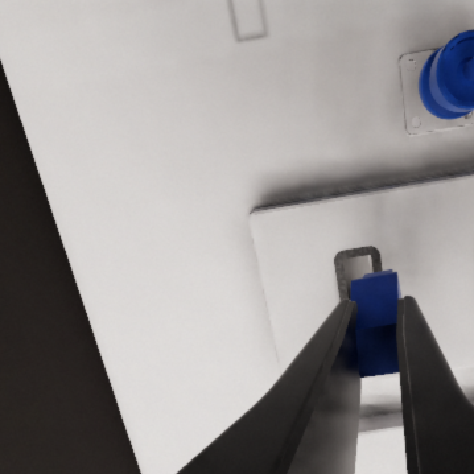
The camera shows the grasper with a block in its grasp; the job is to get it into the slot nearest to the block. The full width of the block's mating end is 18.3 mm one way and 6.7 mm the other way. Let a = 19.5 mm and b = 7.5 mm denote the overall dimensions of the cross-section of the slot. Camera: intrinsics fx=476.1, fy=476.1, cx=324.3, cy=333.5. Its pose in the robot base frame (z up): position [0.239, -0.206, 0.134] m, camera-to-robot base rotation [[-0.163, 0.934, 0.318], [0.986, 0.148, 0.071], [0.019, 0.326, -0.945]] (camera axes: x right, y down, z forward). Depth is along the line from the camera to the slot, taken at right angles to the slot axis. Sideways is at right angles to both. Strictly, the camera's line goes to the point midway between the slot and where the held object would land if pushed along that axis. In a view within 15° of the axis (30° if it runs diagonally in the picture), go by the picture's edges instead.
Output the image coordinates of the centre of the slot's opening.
[362, 293]
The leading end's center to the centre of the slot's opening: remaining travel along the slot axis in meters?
0.012 m
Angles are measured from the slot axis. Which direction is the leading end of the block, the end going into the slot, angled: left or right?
right
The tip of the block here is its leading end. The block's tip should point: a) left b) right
a
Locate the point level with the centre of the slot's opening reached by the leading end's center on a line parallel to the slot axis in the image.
[378, 296]
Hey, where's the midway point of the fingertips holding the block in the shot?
[375, 310]
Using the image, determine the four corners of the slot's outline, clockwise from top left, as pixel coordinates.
[342, 258], [371, 254], [380, 326], [352, 330]
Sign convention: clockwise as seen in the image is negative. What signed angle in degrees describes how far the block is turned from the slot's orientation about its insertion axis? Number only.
4
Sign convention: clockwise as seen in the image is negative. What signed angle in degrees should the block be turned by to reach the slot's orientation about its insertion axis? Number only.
-4
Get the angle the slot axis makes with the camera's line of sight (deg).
15°
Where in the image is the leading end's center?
[385, 309]
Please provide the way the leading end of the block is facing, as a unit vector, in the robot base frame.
[-0.05, 0.17, -0.98]
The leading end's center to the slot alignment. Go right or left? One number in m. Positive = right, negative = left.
-0.004
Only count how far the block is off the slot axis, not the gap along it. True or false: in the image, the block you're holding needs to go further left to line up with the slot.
True
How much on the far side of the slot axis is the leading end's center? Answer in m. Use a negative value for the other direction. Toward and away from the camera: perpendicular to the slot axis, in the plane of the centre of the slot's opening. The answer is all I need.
0.002
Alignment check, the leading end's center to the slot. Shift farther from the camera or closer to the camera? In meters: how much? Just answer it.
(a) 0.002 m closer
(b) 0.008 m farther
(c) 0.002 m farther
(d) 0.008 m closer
a
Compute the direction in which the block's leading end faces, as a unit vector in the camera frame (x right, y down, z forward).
[0.16, -0.35, 0.92]
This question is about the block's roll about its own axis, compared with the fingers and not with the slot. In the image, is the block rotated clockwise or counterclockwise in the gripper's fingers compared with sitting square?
counterclockwise
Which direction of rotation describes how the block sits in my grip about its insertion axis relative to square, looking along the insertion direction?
Counterclockwise
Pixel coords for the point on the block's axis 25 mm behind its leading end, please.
[379, 349]
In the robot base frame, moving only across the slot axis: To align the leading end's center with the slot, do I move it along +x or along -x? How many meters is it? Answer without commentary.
0.000 m
